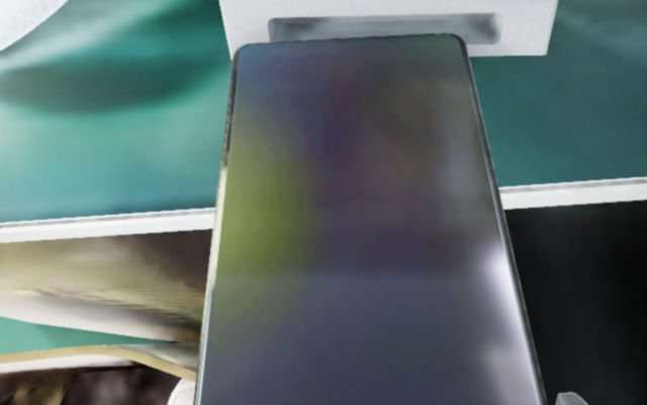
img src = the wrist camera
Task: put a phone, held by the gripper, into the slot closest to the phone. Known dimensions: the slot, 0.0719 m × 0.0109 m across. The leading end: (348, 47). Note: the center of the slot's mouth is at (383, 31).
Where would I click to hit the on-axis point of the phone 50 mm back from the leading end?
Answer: (354, 172)

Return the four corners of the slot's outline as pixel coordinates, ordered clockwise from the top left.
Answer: (266, 18), (504, 12), (499, 44), (271, 48)

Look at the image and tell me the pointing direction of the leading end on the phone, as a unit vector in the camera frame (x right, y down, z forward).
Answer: [-0.01, -0.80, 0.59]

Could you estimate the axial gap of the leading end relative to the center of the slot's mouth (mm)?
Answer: 3 mm

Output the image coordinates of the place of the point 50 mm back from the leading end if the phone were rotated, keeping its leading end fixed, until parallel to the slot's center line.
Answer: (339, 154)

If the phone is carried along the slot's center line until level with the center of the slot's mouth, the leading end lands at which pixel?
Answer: (348, 41)

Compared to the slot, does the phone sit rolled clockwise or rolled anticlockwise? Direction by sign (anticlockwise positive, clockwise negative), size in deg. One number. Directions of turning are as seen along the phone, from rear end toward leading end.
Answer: -1

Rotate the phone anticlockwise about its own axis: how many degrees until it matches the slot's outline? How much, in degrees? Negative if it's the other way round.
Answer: 1

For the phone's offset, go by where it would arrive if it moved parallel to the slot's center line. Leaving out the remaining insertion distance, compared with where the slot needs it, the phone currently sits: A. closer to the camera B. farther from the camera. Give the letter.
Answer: B

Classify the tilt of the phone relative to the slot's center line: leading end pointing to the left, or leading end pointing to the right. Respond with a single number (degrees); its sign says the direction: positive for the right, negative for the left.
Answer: -5

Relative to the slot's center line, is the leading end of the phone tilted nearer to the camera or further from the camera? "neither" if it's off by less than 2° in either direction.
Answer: nearer

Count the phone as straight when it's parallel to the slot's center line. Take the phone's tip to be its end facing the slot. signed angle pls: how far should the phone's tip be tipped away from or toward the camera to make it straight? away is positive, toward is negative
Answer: +7°
